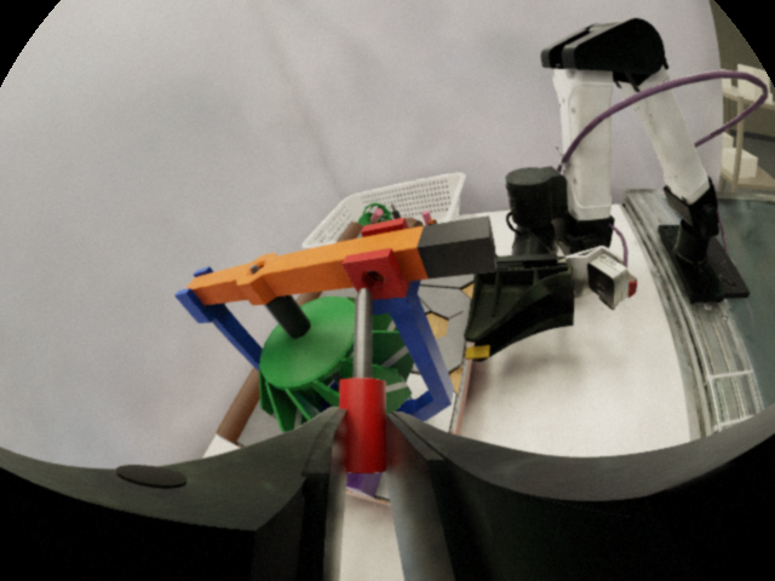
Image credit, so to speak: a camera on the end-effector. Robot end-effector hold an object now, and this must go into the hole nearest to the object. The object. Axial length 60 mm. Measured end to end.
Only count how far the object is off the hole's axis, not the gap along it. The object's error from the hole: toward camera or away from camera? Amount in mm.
Away from camera, 3 mm.

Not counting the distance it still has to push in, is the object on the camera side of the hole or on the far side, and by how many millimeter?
On the far side, 3 mm.

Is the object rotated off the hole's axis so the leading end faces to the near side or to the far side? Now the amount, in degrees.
near side, 14 degrees

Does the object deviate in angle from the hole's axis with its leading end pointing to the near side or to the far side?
near side

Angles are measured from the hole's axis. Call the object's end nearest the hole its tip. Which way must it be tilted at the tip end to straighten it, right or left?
right

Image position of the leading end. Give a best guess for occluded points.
[364, 289]

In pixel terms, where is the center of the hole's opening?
[373, 280]

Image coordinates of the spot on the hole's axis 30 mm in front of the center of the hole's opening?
[343, 349]

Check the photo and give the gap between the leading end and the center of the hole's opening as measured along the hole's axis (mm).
3 mm

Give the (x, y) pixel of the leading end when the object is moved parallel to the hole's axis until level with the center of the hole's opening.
[366, 284]

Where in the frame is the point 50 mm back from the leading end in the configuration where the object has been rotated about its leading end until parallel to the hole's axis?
[305, 421]
